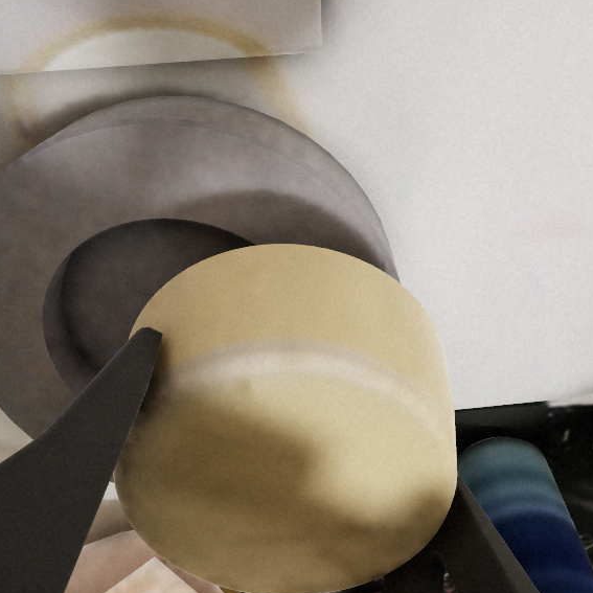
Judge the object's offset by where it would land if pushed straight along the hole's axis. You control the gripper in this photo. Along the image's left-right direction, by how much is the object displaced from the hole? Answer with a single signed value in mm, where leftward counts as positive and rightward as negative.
-24.3 mm
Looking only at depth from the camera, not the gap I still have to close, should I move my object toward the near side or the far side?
Toward the far side.
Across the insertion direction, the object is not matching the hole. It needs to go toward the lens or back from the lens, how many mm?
Back from the lens, 12.1 mm.
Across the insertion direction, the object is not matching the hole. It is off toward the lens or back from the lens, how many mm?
Toward the lens, 12.1 mm.
